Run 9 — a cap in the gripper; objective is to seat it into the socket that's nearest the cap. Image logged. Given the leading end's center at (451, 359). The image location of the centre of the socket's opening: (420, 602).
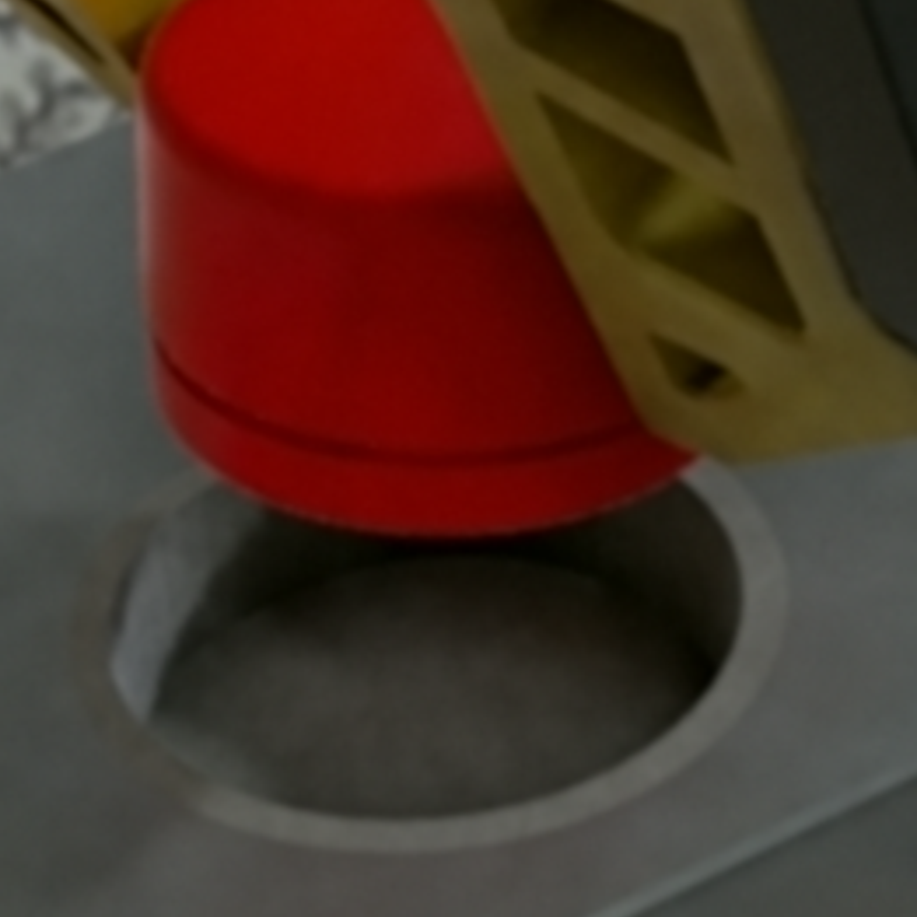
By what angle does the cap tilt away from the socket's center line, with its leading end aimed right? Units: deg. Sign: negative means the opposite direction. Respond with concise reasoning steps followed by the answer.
Leading end at (451, 359)
10 mm back along its center line: (455, 175)
If it were straight, that would be at (441, 181)
The difference has a component of 13.9 px right
At about 21.59 px/mm, that's 13.9 / 21.59 = 0.6 mm
Its back end leans asin(0.6 / 10) = 3° that way, so its leading end points left
Answer: -3
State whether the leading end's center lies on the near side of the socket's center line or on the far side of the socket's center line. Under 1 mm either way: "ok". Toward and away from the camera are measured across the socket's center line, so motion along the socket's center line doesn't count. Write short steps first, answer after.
Leading end at (451, 359), socket at (420, 602)
Gap along the axis ≈ 10.7 mm
Pushed straight in, it lands at (461, 531)
Its miss has a component of 67.0 px to the far side
Scale that way ≈ 12.38 px/mm
Offset = 67.0 / 12.38 = 5.4 mm
Answer: Far side
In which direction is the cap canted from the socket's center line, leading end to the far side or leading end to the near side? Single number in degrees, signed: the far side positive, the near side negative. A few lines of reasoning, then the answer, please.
If it were straight, the cap would be seen about 55° from end-on
It's seen about 57° from end-on
Its back end leans 57 - 55 = 2° to the far side, so its leading end points to the near side
Answer: -2
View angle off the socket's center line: 50°
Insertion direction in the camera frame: [0.16, 0.66, 0.74]
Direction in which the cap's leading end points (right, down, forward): [0.09, 0.69, 0.71]
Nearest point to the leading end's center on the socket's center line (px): (408, 430)
